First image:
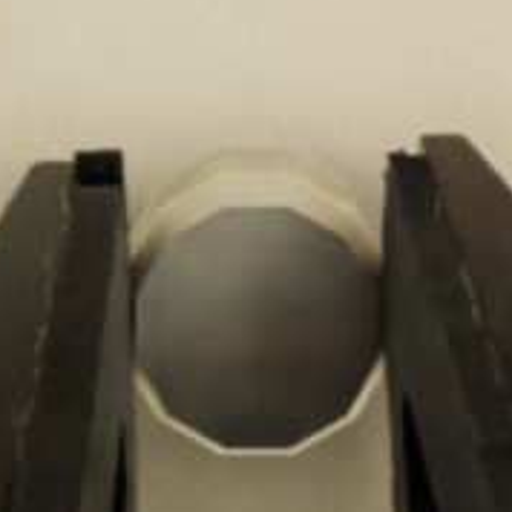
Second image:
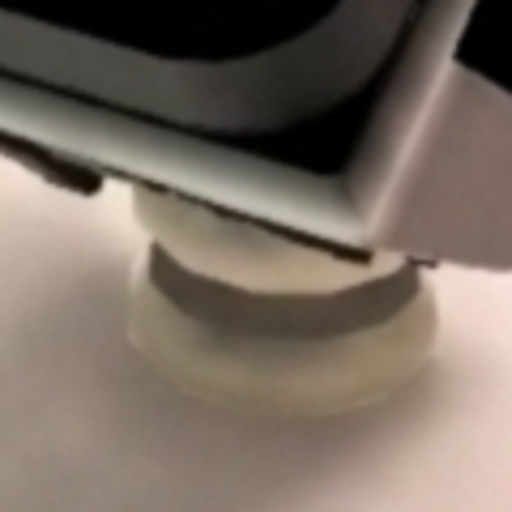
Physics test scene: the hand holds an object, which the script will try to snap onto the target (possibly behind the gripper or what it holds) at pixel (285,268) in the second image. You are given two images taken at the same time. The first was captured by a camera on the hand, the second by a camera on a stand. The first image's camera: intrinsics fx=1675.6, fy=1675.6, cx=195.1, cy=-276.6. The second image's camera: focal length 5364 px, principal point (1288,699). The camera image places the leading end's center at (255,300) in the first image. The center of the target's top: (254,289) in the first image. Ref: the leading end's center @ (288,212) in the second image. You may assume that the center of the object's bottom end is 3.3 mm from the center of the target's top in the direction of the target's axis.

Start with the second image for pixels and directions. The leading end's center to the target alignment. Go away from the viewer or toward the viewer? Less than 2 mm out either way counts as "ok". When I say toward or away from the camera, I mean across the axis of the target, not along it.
ok

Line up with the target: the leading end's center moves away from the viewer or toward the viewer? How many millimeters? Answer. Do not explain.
0 mm

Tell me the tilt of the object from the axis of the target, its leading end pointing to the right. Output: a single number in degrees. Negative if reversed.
2

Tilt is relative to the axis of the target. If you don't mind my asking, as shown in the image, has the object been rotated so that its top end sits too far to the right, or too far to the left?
Its top end sits 2° too far to the left.

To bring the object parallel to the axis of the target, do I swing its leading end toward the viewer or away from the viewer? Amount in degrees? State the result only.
Toward, 3°

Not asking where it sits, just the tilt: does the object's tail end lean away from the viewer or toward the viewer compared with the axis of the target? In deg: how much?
Toward, 3°
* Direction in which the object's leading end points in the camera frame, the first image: [0.01, 0.00, 1.00]
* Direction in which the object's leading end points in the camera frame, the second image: [-0.12, 0.77, 0.63]
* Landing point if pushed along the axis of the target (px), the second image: (286,266)
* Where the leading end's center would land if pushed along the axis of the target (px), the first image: (253,285)
